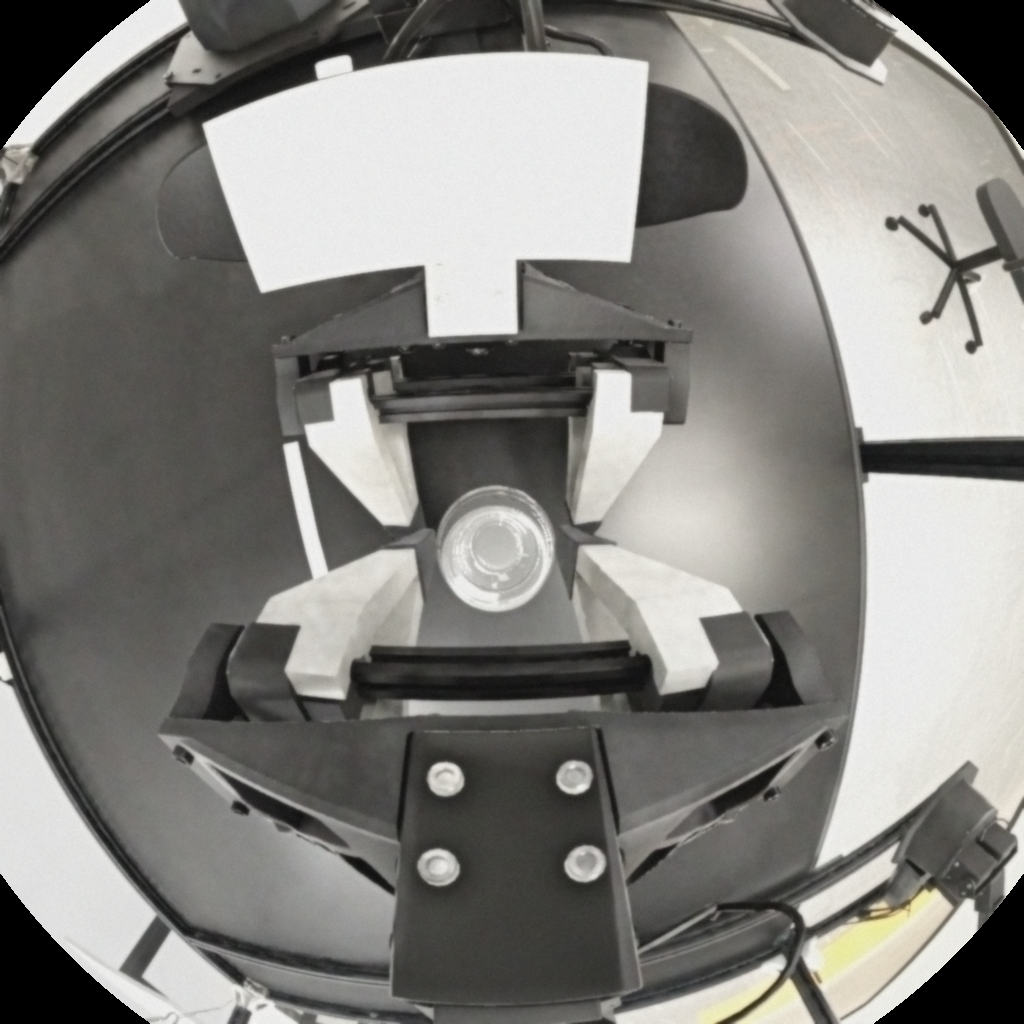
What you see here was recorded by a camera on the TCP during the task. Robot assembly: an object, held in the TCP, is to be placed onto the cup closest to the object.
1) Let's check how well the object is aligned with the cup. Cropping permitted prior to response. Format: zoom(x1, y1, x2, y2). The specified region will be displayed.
zoom(410, 400, 650, 640)
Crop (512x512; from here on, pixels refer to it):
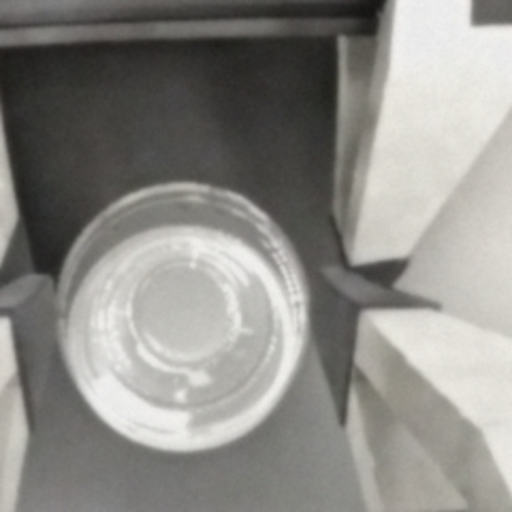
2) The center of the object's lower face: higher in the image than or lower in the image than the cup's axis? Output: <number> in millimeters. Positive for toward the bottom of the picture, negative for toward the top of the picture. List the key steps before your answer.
Leading end at [183, 315], cup at [182, 342]
Gap along the axis ≈ 4.2 mm
Pushed straight on, it lands at [183, 311]
Its miss has a component of 30.8 px toward the top of the picture
Scale that way ≈ 5.19 px/mm
Offset = 30.8 / 5.19 = 5.9 mm
Answer: -5.9
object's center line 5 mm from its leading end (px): [183, 319]
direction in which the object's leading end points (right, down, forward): [-0.04, -0.05, 1.00]
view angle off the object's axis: 8°
